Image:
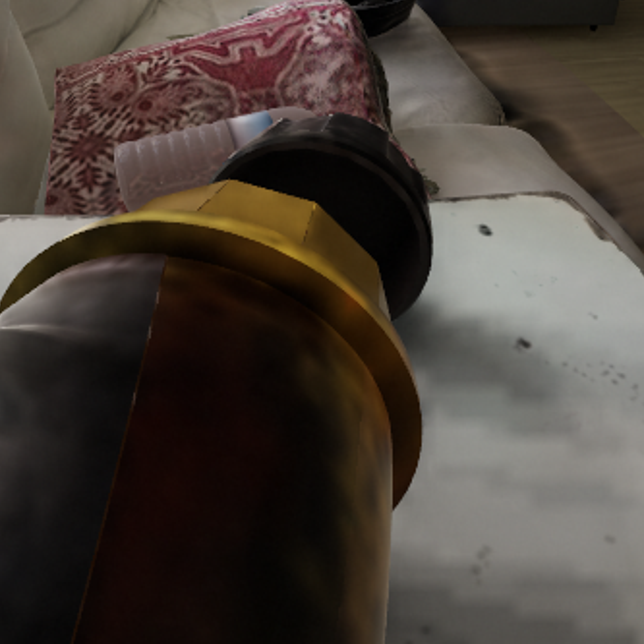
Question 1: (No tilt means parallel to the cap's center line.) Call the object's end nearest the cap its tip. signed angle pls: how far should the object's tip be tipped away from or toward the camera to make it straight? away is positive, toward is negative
-15°

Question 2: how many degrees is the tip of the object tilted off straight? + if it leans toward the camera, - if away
-15°

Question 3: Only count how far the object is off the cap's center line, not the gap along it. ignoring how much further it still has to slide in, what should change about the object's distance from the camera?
make it farther

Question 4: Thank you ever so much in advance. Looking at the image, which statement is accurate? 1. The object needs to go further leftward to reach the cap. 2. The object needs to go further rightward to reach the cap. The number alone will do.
2

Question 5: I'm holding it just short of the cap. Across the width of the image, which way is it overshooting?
To the left.

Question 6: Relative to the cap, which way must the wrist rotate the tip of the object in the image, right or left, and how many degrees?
Right, 2 degrees
